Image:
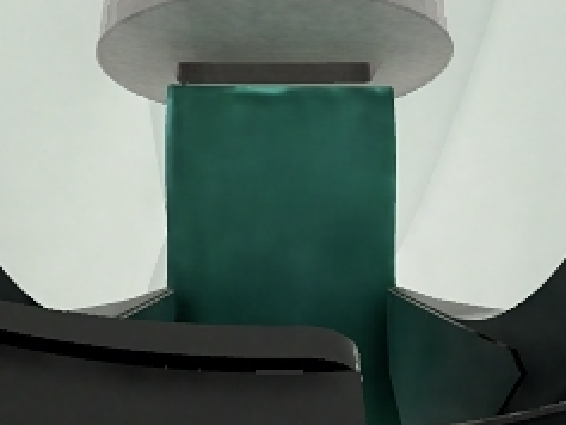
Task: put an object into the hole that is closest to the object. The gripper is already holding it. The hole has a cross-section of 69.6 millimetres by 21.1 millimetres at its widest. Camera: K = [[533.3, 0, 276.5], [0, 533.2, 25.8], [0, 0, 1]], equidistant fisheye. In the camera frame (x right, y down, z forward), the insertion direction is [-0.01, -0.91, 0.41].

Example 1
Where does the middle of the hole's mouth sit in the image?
[275, 73]
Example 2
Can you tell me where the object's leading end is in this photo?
[280, 94]
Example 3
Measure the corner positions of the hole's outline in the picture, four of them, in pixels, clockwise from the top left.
[168, 62], [382, 62], [369, 82], [177, 83]
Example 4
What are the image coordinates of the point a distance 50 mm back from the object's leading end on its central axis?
[280, 255]
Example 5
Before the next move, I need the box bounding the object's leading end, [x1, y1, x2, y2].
[166, 83, 393, 102]
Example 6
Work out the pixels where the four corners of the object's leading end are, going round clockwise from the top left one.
[166, 83], [393, 85], [380, 102], [176, 101]
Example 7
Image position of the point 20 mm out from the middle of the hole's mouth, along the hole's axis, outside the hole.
[275, 131]
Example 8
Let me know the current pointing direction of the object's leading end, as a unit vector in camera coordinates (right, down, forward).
[0.00, -0.92, 0.40]
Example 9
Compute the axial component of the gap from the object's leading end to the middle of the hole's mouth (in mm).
10.5 mm
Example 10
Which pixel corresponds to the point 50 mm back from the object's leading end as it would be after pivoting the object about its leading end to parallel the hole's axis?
[282, 255]
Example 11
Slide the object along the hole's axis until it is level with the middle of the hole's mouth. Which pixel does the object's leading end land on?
[279, 63]
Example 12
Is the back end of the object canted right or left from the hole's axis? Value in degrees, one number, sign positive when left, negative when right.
+1
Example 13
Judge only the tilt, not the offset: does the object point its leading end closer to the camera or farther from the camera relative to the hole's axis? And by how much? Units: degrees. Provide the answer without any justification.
Closer, 1 deg
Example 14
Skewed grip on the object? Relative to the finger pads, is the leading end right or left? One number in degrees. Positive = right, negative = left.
0
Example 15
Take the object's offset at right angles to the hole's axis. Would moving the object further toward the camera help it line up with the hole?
No
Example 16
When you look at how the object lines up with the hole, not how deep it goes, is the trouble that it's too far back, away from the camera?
No
